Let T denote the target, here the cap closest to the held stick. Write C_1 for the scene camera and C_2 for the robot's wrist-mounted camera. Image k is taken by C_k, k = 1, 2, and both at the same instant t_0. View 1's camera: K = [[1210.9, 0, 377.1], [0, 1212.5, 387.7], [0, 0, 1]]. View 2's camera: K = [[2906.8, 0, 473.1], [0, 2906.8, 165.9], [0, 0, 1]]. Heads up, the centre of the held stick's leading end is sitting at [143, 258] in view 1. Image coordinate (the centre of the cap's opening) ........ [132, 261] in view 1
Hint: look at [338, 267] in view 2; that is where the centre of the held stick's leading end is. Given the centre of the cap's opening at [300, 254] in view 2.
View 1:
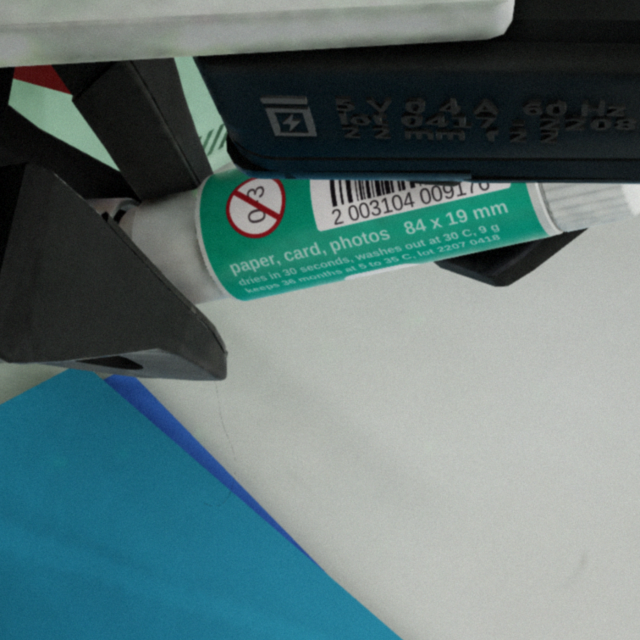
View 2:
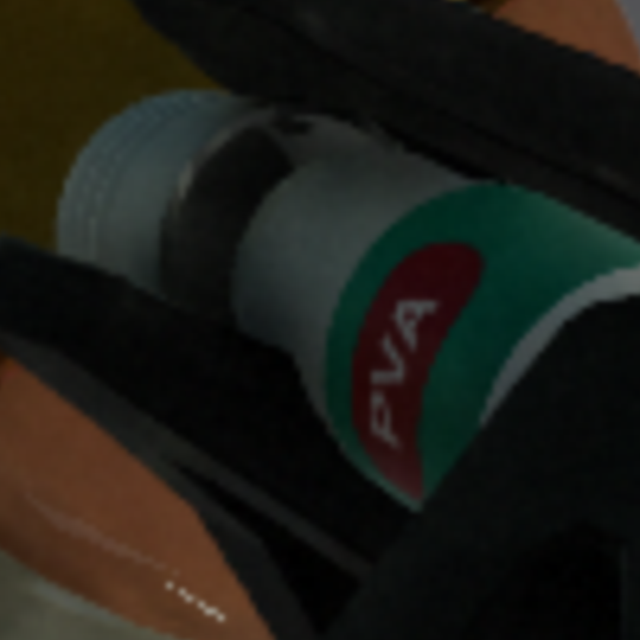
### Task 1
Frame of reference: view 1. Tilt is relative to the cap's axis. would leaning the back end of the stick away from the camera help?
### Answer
yes

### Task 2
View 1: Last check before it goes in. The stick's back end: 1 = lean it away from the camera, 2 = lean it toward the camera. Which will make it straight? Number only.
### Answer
1

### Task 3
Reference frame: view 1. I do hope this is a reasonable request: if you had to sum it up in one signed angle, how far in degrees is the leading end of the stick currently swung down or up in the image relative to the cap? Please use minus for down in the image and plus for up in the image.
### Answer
-11°

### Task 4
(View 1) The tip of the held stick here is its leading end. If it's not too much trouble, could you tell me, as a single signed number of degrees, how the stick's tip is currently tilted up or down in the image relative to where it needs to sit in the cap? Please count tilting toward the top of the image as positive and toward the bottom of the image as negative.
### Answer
-11°

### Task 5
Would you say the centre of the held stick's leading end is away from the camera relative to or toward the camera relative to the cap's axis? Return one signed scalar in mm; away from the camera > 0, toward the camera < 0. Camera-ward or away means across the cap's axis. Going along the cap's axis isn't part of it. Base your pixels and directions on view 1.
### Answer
-1.5

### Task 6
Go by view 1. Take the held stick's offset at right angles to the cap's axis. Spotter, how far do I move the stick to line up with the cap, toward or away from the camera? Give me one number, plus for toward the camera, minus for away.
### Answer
-1.5 mm
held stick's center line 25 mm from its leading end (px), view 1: [286, 224]
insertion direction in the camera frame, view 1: [-0.96, -0.03, 0.26]
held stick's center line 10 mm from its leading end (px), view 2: [416, 313]
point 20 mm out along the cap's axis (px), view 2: [437, 280]
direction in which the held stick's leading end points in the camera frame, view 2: [-0.51, -0.25, 0.82]
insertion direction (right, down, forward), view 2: [-0.45, -0.05, 0.89]
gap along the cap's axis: 2.7 mm
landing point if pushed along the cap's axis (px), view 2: [321, 263]
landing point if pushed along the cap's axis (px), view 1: [127, 258]

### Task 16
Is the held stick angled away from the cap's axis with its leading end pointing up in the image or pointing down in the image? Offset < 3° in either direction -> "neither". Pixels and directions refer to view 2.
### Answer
up

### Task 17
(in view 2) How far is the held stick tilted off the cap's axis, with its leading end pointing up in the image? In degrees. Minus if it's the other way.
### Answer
+11
